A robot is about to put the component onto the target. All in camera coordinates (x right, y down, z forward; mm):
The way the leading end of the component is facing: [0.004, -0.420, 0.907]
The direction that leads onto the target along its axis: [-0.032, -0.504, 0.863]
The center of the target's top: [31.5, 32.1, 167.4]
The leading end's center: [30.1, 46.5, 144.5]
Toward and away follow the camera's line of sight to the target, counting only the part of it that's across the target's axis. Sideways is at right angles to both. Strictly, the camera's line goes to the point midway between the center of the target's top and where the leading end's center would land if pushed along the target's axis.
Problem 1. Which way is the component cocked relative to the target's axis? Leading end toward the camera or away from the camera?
away

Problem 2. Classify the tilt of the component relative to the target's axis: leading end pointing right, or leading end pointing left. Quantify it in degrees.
0 degrees

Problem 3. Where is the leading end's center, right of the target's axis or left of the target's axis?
left
